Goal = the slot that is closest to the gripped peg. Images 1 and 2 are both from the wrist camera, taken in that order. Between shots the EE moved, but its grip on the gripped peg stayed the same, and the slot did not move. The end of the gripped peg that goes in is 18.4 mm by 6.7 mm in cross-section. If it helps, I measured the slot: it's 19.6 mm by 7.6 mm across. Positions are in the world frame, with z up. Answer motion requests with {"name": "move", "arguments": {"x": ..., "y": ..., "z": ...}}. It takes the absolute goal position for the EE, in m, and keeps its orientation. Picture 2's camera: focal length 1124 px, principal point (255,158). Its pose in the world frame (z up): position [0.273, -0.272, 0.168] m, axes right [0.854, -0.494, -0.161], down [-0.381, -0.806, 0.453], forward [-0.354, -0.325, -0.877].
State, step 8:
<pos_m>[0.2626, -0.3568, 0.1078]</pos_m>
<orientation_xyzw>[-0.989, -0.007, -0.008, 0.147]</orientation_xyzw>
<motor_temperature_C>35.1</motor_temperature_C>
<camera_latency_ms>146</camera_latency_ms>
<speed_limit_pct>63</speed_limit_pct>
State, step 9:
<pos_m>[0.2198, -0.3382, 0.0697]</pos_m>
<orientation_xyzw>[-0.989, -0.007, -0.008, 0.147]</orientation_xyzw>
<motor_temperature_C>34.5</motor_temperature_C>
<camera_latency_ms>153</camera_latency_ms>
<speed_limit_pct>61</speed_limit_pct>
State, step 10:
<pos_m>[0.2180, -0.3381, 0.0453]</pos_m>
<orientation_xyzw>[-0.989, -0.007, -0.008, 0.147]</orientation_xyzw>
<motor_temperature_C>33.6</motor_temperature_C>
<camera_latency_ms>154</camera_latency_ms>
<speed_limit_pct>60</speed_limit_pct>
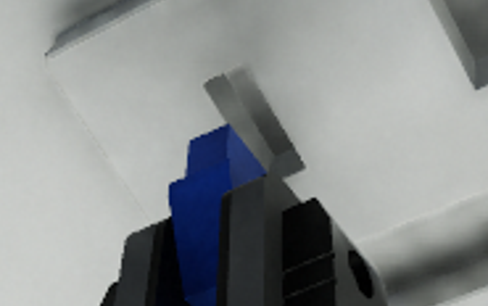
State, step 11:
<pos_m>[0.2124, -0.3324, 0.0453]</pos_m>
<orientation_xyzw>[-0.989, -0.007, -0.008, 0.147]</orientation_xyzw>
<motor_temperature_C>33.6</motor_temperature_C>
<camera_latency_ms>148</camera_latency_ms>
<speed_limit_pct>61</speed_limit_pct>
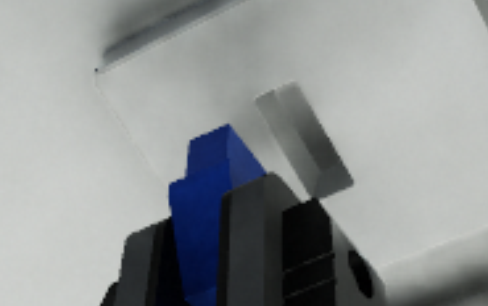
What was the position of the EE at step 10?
[0.2180, -0.3381, 0.0453]
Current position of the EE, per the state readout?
[0.2124, -0.3324, 0.0453]
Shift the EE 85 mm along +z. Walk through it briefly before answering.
Now at [0.2124, -0.3324, 0.0453]
Move by [0.0000, 0.0000, 0.0850]
x: 0.2124 + 0.0000 = 0.2124
y: -0.3324 + 0.0000 = -0.3324
z: 0.0453 + 0.0850 = 0.1303
So: {"name": "move", "arguments": {"x": 0.2124, "y": -0.3324, "z": 0.1303}}
